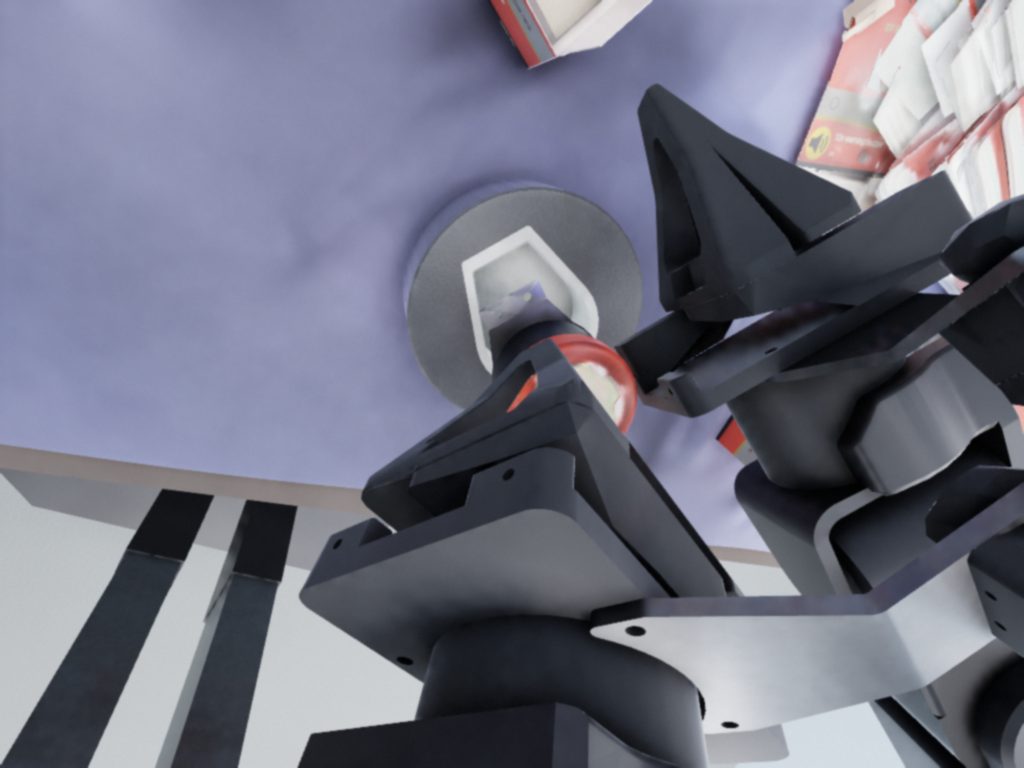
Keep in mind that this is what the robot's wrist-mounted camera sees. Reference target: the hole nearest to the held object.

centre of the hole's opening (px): (531, 318)
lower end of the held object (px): (540, 359)
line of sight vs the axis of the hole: 26°
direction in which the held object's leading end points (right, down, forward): [-0.18, -0.38, 0.91]
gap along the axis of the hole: 30.0 mm
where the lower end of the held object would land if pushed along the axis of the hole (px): (522, 334)
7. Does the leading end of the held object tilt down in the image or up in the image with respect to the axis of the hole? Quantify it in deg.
down, 5°
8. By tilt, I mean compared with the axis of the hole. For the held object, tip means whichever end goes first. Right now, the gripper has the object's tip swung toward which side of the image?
Right
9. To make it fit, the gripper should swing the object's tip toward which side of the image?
Left
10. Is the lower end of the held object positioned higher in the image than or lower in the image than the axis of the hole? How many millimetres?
lower, 8.2 mm
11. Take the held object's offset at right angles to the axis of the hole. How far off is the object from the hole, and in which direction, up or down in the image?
8.2 mm down
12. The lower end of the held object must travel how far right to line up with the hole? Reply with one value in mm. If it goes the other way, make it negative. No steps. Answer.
4.3
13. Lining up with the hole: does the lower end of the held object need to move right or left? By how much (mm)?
right, 4.3 mm
